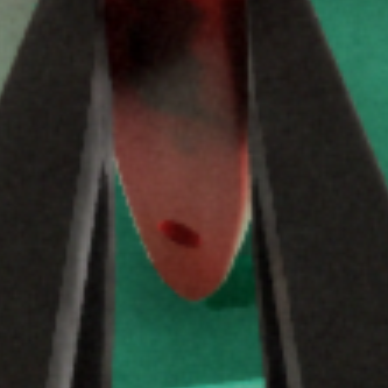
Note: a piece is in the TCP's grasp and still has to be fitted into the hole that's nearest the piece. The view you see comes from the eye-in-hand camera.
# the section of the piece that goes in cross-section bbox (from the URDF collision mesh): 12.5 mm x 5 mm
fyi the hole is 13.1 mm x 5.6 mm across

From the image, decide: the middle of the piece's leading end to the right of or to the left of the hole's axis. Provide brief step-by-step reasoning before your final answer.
Leading end at (195, 280), hole at (266, 278)
Gap along the axis ≈ 2.1 mm
Pushed straight in, it lands at (196, 290)
Its miss has a component of 70.7 px to the left
Scale that way ≈ 10.08 px/mm
Offset = 70.7 / 10.08 = 7.0 mm
Final answer: left

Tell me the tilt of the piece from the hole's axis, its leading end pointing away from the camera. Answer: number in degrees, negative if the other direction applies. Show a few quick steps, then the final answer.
If it were straight, the piece would be seen about 26° from end-on
It's seen about 26° from end-on
Its tail end leans 26 - 26 = 0°
Final answer: 0

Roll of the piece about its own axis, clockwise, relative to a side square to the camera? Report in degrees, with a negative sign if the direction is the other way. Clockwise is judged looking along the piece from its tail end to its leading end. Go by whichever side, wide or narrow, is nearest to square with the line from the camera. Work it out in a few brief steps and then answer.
Across its leading end, its midline runs from (175, 273) to (215, 288)
Square to the camera, that would run from (174, 282) to (216, 279)
So it's rolled about 26° clockwise
Final answer: +26

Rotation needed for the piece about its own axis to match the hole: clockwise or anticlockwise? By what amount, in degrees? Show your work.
Across its leading end, its midline runs from (175, 273) to (215, 288)
Matched to the hole, that would run from (174, 283) to (216, 278)
So it's rolled about 29° clockwise
Final answer: 29° anticlockwise

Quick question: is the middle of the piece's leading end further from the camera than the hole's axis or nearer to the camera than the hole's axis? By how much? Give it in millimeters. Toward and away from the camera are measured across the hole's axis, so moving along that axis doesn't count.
0.9 mm nearer

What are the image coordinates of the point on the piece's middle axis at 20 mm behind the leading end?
(188, 181)

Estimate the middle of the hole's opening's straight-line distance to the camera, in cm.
17.7 cm

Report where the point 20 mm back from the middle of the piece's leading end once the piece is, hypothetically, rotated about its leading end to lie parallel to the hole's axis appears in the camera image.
(186, 182)
